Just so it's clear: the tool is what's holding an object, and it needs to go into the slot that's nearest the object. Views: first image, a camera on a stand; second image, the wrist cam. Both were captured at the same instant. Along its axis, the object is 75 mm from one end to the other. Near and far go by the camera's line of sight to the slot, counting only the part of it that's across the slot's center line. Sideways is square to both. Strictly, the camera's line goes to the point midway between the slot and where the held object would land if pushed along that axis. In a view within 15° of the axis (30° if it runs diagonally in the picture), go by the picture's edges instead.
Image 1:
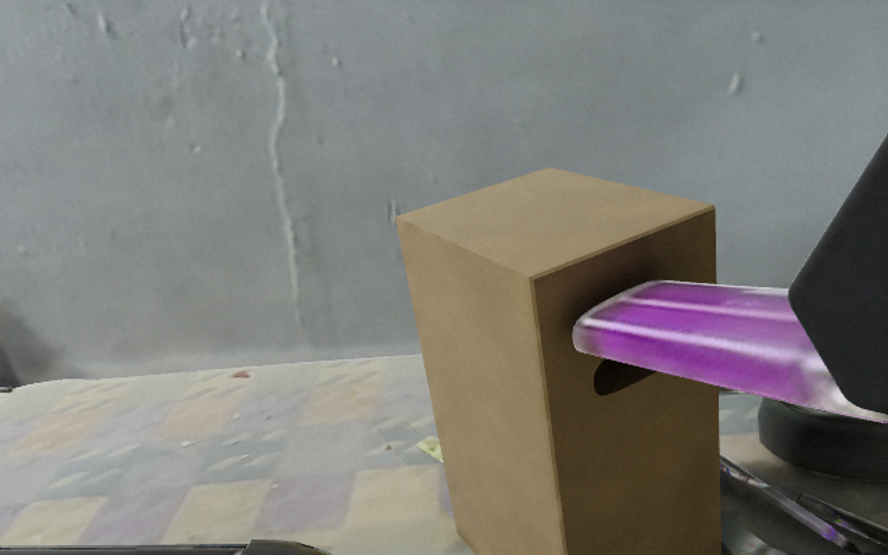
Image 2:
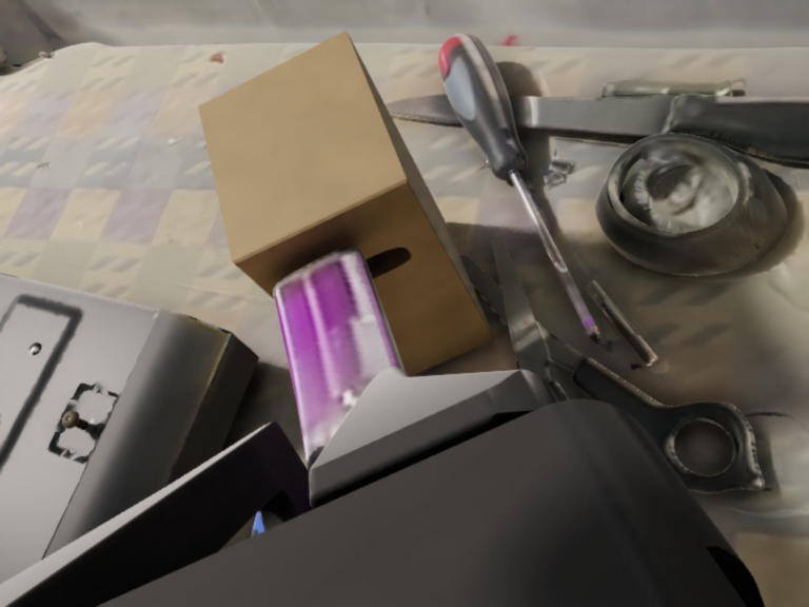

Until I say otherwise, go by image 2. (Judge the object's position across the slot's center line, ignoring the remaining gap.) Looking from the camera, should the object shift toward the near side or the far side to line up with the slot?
Far side
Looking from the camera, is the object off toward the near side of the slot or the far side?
Near side
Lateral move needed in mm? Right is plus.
11 mm
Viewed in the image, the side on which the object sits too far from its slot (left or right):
Left
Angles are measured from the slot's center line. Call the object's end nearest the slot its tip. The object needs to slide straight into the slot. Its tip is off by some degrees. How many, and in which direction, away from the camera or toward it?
13 degrees, away from the camera.
